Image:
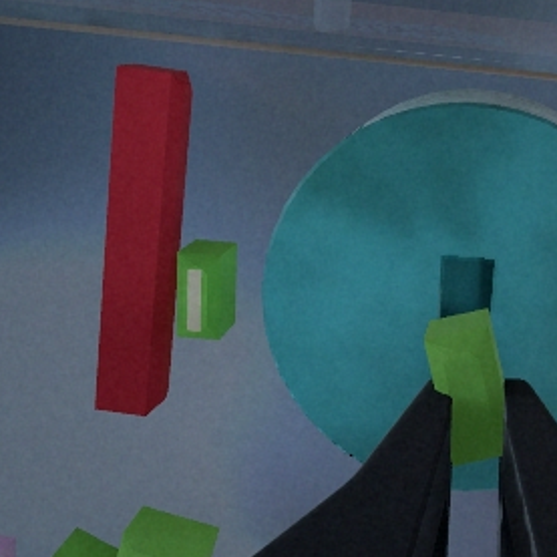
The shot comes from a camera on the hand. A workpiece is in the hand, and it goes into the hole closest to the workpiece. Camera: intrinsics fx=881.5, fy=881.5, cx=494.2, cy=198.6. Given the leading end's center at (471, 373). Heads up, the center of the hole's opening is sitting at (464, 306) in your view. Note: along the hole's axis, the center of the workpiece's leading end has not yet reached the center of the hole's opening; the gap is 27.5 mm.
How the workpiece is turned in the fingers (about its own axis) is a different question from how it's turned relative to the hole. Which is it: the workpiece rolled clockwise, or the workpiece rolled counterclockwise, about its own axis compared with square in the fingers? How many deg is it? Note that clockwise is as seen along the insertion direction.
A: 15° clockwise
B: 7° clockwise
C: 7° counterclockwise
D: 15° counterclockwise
D

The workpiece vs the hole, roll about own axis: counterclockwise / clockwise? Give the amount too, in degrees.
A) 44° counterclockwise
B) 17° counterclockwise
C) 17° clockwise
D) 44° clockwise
B

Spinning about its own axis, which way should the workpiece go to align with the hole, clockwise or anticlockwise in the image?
It should go clockwise.

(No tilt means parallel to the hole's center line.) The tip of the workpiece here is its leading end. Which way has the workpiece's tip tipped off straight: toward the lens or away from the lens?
Away from the lens, by 6°.

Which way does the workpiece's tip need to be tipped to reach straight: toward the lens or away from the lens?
Toward the lens, by 6°.
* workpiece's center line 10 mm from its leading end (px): (470, 398)
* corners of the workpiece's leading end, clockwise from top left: (428, 321), (488, 308), (514, 424), (455, 437)
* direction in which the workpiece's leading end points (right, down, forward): [-0.01, -0.10, 0.99]
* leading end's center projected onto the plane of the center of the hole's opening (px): (478, 306)
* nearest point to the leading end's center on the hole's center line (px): (454, 373)
